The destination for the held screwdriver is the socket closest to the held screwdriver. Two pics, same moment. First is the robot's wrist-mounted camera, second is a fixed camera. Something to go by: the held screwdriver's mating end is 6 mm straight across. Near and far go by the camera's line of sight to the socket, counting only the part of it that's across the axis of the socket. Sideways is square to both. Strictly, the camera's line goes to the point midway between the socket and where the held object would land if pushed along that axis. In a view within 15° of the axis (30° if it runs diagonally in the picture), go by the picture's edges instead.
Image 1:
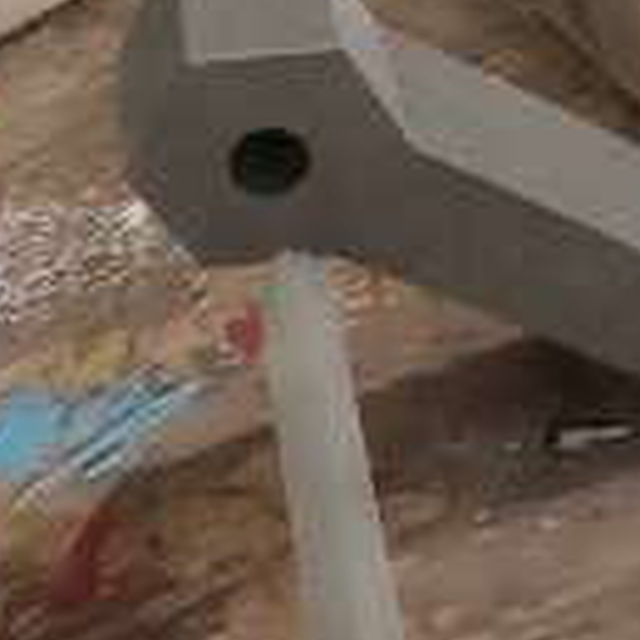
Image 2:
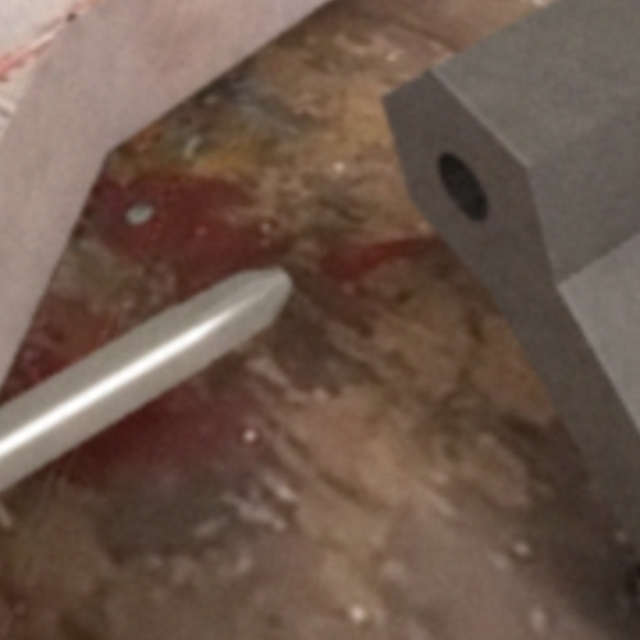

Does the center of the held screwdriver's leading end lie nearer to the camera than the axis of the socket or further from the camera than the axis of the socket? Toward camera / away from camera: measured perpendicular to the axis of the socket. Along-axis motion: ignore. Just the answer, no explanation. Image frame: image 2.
Nearer

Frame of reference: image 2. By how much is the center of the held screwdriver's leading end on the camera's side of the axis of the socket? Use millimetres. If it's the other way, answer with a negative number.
2

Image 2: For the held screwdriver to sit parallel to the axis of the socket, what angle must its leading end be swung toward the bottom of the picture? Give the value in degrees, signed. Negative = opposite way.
0.2

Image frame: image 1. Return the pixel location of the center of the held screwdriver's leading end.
(289, 259)

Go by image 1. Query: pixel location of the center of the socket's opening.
(268, 162)

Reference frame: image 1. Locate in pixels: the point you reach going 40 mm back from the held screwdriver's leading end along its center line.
(348, 598)

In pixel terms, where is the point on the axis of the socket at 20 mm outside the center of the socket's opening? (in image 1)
(288, 279)

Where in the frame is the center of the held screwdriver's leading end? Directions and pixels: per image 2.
(287, 277)

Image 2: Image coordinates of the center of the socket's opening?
(462, 187)

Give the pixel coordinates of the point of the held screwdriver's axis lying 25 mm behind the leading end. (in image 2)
(42, 423)

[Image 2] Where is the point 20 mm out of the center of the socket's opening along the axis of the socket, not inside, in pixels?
(294, 287)

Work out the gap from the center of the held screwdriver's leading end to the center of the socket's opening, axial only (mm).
21 mm

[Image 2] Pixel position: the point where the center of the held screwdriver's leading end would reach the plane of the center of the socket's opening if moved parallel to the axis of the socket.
(465, 172)

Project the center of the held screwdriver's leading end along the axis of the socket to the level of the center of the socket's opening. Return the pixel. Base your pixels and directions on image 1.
(268, 138)
